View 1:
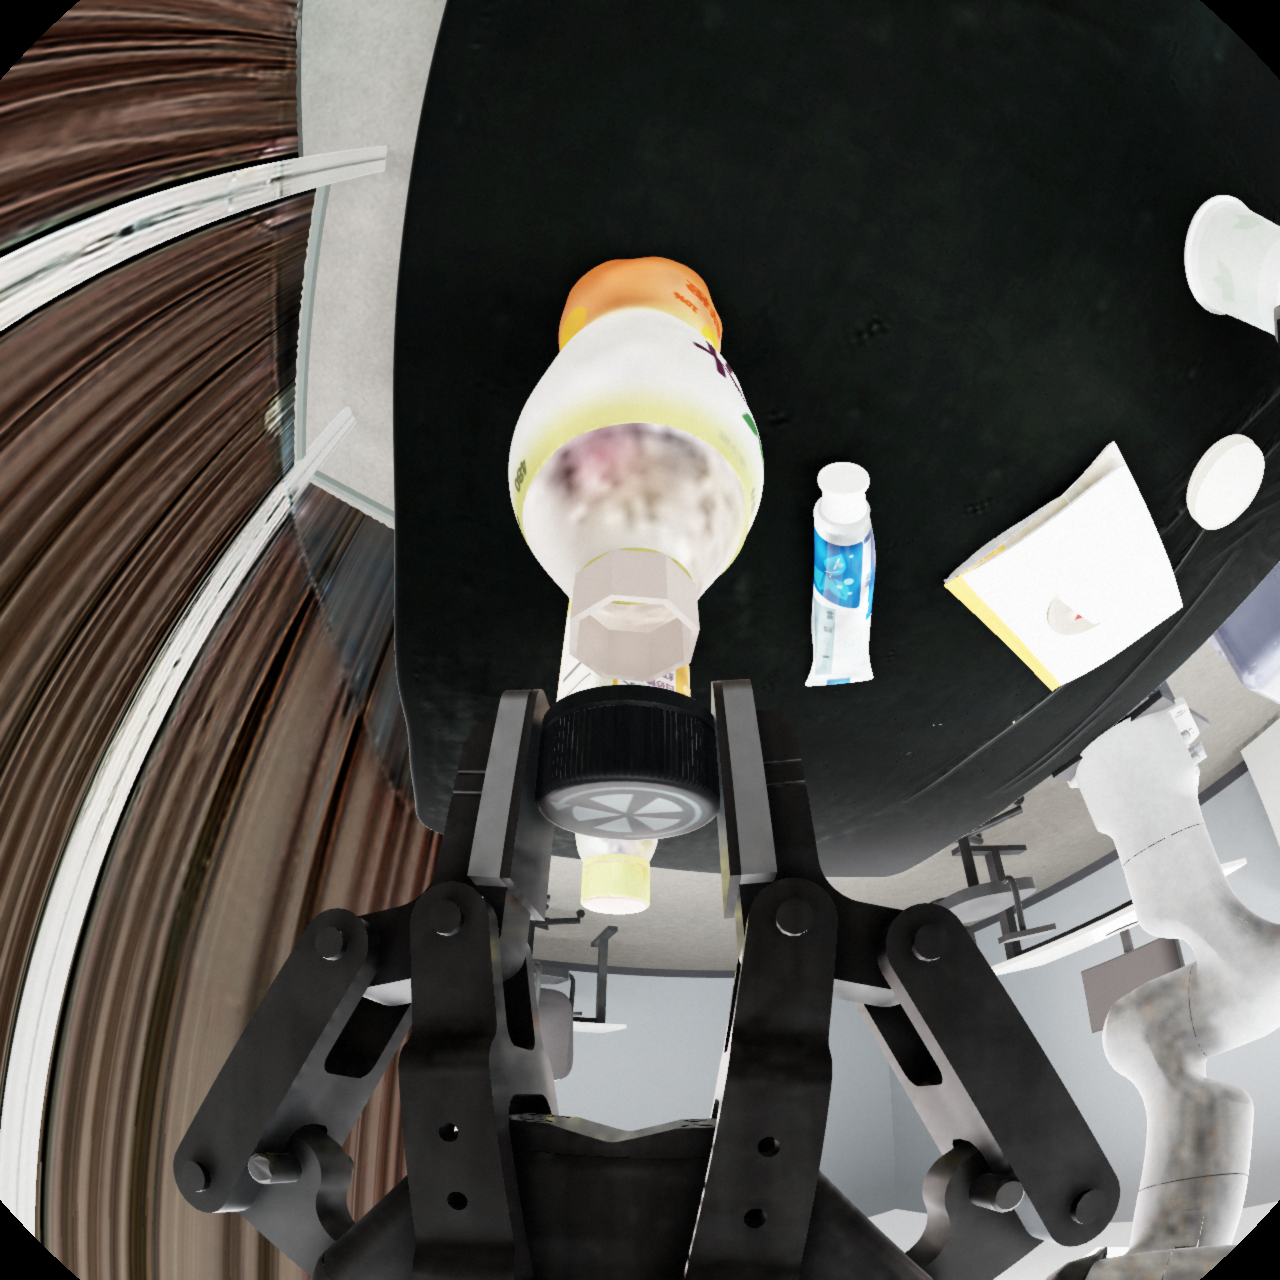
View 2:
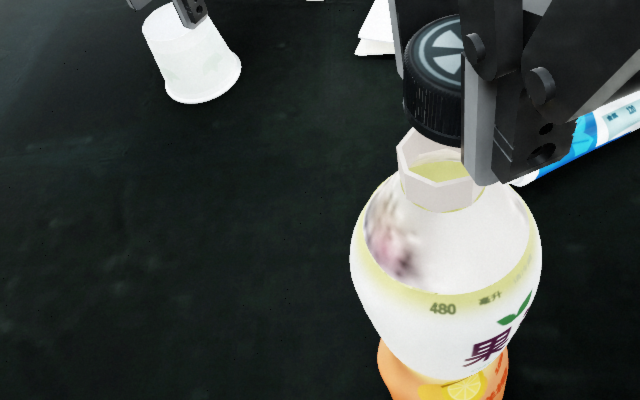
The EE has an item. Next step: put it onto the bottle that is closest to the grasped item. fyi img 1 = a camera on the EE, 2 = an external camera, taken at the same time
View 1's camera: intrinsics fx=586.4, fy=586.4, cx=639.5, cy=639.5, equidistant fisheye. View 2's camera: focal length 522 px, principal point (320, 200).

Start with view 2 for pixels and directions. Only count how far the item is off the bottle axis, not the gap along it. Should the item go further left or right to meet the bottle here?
left
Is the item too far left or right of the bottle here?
right
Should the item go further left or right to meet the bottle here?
left
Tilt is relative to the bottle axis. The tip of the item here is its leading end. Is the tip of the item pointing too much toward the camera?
Yes
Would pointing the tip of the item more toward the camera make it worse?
Yes
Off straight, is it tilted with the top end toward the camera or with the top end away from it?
Top away
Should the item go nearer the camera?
Yes
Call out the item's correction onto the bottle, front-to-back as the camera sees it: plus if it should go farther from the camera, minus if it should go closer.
-2.1 mm
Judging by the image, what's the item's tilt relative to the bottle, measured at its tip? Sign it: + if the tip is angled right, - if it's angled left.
-4°
